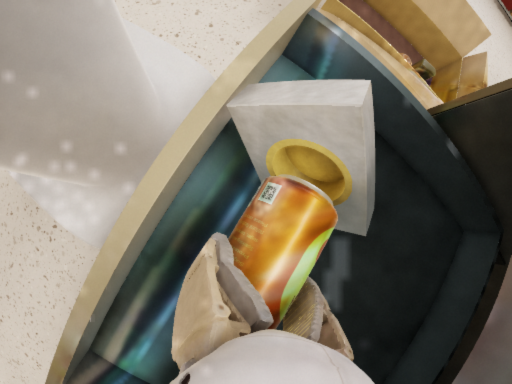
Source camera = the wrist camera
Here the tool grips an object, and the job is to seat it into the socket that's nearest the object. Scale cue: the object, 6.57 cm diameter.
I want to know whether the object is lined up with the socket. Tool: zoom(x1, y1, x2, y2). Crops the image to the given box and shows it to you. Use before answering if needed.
zoom(170, 70, 420, 320)
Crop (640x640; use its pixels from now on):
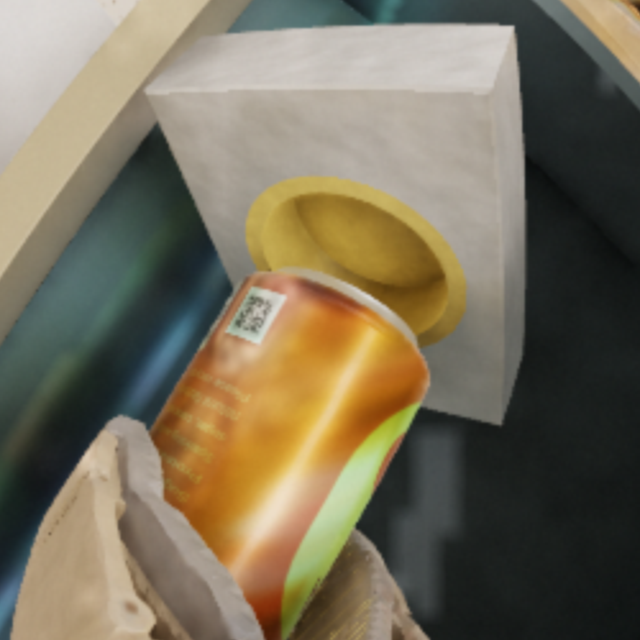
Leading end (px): (346, 311)
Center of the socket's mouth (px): (351, 272)
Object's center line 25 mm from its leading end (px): (307, 381)
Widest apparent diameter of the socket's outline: 200 px
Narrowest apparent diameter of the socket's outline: 125 px
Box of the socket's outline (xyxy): [261, 193, 447, 338]
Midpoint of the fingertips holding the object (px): (230, 491)
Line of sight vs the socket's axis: 52°
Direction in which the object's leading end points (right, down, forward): [0.51, -0.84, 0.19]
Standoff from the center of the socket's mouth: 20.0 mm
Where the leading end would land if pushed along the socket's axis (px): (369, 265)

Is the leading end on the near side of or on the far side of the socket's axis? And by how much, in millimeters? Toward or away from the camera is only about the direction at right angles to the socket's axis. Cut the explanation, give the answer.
Near side, 7.3 mm

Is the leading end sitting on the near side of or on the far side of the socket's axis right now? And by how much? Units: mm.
Near side, 7.3 mm

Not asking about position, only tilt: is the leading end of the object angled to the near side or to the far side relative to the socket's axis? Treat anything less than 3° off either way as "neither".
Near side

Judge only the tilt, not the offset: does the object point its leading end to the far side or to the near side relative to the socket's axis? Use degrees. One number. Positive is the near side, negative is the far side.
18

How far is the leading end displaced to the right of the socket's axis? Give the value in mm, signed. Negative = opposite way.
4.4

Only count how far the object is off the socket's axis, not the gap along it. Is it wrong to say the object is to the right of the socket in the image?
No

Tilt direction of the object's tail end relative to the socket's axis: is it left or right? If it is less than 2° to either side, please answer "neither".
neither

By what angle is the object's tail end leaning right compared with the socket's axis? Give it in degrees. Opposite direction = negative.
-1
